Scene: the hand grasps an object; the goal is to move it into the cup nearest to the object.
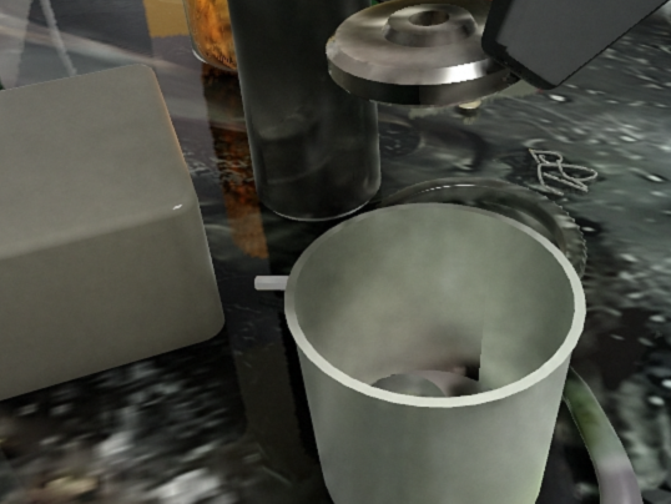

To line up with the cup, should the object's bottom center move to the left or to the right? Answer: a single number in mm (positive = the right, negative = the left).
0.3

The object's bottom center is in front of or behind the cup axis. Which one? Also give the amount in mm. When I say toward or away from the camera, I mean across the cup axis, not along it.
In front, 7.6 mm

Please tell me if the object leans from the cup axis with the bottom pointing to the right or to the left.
Right
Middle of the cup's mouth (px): (430, 287)
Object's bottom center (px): (430, 62)
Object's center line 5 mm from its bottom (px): (429, 31)
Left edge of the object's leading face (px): (329, 67)
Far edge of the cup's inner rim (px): (431, 207)
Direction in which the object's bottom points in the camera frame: [0.10, 0.81, 0.58]

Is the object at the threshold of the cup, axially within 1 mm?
No
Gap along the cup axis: 52.5 mm
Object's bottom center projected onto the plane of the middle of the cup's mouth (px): (428, 313)
